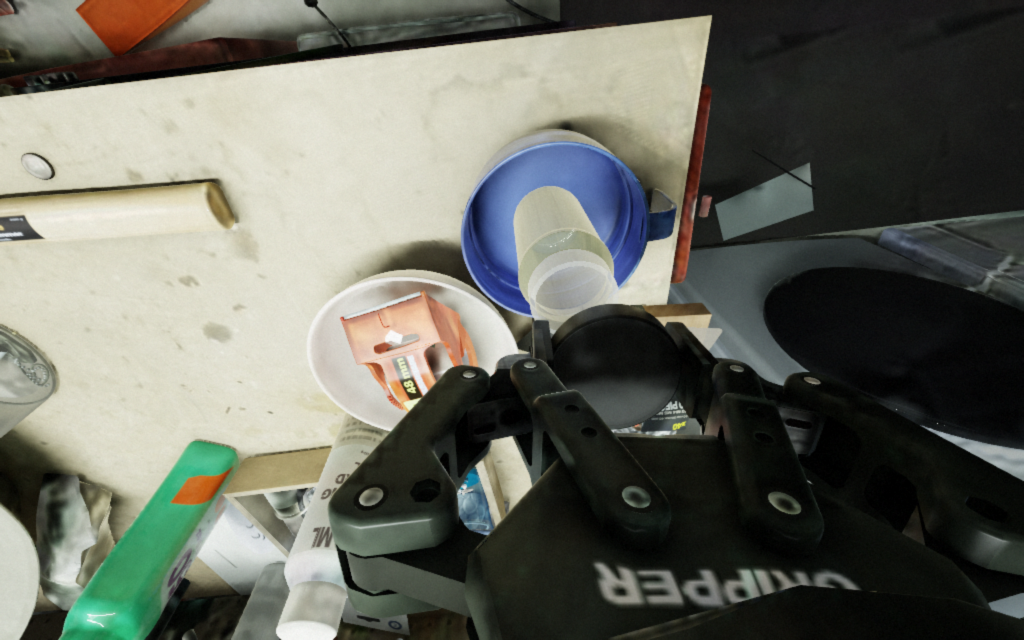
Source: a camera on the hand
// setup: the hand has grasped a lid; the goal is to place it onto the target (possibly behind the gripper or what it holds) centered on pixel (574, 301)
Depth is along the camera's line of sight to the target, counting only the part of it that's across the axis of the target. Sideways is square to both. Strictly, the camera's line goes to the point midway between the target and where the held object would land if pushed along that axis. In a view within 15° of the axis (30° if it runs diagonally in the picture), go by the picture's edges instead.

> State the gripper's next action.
Tilt the lid's rear end 11 degrees away from the camera, pivoting on its leading end. Move the lid 5 mm left and 10 mm towards the camera. Then guide it straight on.
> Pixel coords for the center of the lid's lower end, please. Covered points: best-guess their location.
(608, 361)
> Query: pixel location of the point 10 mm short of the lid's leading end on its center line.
(613, 375)
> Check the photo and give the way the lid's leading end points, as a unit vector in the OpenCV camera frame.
[0.05, -0.41, 0.91]
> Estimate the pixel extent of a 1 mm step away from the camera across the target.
1.8
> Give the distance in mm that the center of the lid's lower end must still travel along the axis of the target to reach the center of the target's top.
33 mm
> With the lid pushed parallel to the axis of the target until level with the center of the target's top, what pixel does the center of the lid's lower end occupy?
(590, 314)
